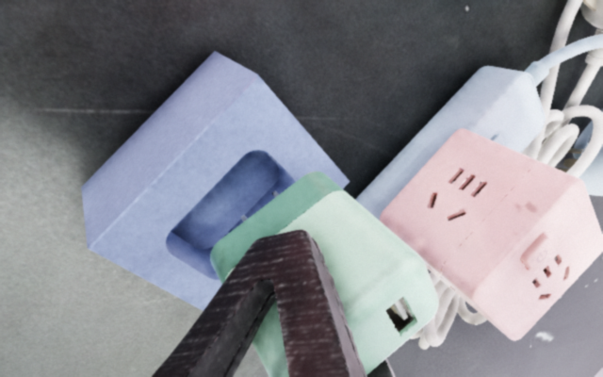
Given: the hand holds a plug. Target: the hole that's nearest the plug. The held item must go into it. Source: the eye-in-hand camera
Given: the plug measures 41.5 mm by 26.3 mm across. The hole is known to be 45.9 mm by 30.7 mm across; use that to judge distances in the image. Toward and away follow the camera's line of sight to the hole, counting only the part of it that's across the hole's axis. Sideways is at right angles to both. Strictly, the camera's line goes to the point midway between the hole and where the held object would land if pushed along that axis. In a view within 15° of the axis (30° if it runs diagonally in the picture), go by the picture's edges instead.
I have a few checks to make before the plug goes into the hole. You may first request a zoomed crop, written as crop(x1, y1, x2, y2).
crop(90, 17, 450, 377)
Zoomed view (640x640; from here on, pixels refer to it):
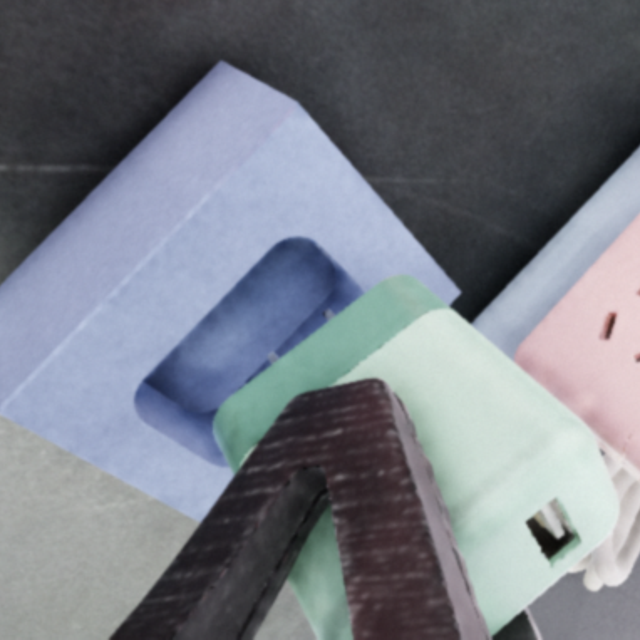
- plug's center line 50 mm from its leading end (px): x=447, y=522
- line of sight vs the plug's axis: 39.4 deg
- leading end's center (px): x=301, y=337
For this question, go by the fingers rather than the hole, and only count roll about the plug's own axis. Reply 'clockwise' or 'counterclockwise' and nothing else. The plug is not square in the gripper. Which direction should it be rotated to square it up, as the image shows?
counterclockwise
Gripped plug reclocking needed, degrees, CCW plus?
+1.9°
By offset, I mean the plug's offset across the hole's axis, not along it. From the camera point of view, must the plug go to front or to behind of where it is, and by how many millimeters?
To behind, 2.5 mm
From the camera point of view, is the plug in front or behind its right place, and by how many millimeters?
In front, 2.5 mm
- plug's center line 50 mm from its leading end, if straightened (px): x=443, y=507
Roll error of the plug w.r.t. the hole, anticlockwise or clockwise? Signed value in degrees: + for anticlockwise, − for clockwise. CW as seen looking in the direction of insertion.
-9.9
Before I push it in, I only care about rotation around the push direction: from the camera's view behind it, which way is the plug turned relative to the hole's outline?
Clockwise
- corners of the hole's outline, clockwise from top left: x=296, y=221, x=389, y=315, x=233, y=477, x=117, y=406
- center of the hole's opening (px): x=263, y=357
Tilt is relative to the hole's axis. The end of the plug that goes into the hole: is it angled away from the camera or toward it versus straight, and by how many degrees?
Toward the camera, 3.6°
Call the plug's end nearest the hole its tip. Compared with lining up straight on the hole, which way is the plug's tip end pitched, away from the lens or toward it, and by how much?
Toward the lens, 3.6°
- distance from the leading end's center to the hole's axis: 8.4 mm
